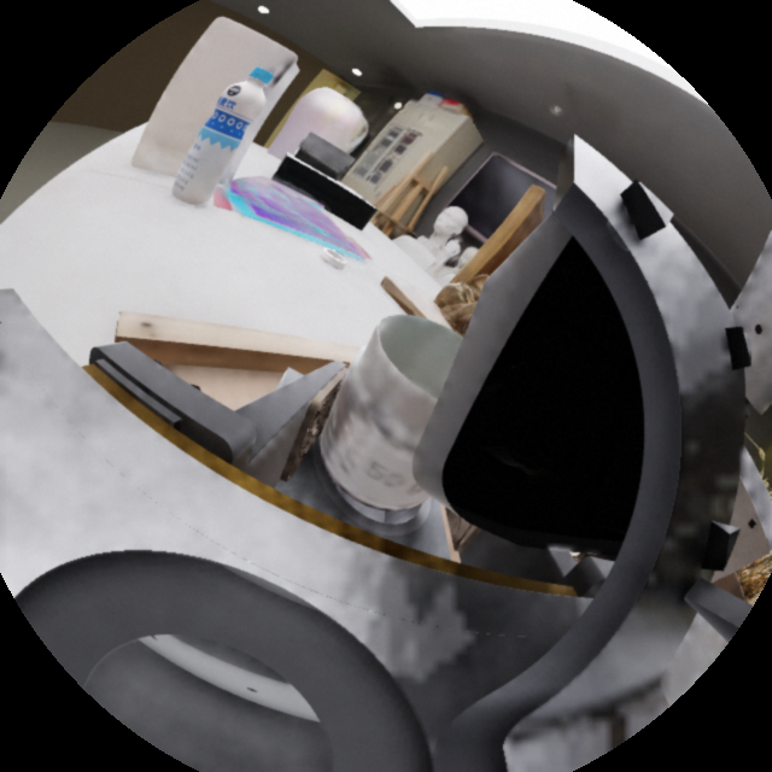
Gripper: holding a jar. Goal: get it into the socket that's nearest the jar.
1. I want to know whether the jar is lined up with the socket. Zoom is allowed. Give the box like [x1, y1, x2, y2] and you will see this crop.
[210, 210, 580, 580]
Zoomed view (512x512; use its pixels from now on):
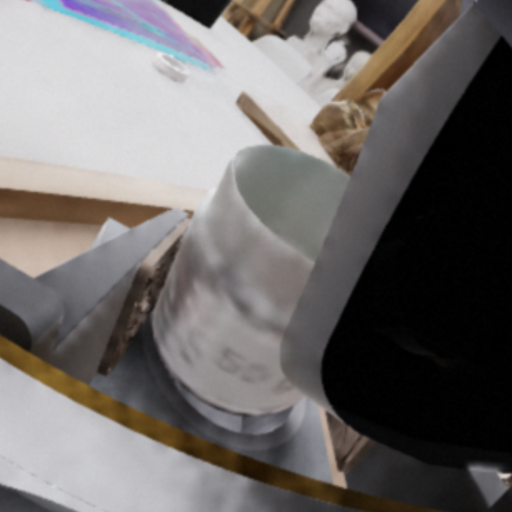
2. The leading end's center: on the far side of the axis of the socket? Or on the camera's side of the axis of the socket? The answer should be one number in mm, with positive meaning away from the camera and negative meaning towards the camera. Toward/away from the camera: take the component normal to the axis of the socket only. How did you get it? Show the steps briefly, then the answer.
Leading end at [237, 338], socket at [232, 356]
Gap along the axis ≈ 10.1 mm
Pushed straight in, it lands at [217, 356]
Its miss has a component of 11.2 px towards the camera
Scale that way ≈ 2.1 px/mm
Offset = 11.2 / 2.1 = 5.3 mm
Final answer: -5.3
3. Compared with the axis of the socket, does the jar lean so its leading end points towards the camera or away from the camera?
away
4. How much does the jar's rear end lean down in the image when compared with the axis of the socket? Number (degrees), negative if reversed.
-9
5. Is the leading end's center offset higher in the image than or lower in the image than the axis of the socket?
higher
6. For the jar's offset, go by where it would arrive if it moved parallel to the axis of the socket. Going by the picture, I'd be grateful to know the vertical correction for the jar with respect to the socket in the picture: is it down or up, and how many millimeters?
Down, 3.1 mm
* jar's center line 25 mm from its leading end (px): [275, 282]
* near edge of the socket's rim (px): [184, 398]
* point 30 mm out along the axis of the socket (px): [297, 300]
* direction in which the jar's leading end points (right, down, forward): [-0.39, 0.70, 0.59]
